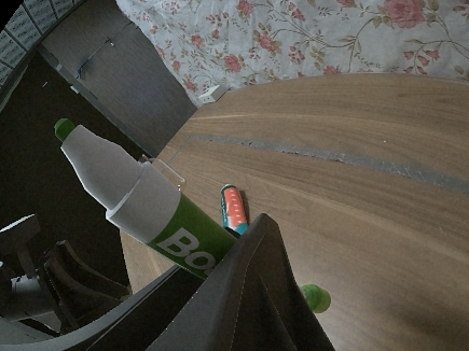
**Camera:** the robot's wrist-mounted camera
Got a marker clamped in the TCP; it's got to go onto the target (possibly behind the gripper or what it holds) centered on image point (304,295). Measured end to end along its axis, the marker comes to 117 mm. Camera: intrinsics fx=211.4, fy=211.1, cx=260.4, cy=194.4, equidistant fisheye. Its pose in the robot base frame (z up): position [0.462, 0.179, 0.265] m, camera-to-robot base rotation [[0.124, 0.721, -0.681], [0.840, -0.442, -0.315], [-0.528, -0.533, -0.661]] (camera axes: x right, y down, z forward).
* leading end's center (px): (290, 300)
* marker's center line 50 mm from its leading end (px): (230, 265)
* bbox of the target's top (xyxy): [295, 286, 313, 304]
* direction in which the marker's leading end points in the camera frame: [0.52, 0.61, 0.60]
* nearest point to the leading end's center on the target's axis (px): (296, 293)
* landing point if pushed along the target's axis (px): (298, 302)
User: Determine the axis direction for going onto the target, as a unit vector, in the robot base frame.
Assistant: [0.00, 0.00, -1.00]
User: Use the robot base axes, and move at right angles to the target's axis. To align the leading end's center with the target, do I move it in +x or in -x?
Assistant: -x
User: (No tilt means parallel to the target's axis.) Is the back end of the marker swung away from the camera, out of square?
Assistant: Yes
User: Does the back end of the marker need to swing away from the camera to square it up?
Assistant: No
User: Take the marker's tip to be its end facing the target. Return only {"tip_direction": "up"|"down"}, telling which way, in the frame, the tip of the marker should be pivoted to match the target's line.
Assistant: {"tip_direction": "up"}
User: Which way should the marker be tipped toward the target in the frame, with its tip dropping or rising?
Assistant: rising
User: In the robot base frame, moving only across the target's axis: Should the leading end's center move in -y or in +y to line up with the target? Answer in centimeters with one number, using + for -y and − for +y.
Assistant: -0.41
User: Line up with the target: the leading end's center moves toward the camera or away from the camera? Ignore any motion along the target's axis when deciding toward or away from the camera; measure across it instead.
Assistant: toward
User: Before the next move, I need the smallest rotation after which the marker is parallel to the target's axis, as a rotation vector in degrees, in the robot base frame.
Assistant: [1, 5, 0]
